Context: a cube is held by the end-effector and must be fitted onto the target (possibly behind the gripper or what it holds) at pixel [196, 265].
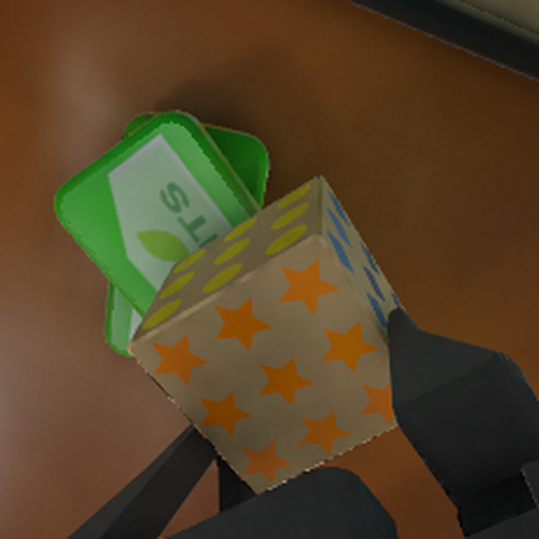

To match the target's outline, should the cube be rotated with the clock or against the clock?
against
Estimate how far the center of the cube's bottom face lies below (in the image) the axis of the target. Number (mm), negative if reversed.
7
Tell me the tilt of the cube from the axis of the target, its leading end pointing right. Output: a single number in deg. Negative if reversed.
6
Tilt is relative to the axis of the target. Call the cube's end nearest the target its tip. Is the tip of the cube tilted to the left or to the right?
The tip is tilted to the right.
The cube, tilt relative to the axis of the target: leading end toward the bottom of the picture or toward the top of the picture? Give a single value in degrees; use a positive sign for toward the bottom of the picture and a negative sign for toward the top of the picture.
-8
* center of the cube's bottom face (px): (294, 291)
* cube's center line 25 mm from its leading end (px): (290, 327)
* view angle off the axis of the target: 14°
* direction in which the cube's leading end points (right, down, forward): [-0.03, -0.50, 0.87]
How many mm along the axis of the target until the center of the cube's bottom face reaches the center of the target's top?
Can't tell exactly when looking along the axis: about 3 to 25 mm. A side view would settle it.
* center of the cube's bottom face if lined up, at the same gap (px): (193, 273)
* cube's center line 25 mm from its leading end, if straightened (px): (299, 315)
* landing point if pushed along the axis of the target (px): (292, 283)
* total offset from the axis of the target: 31 mm
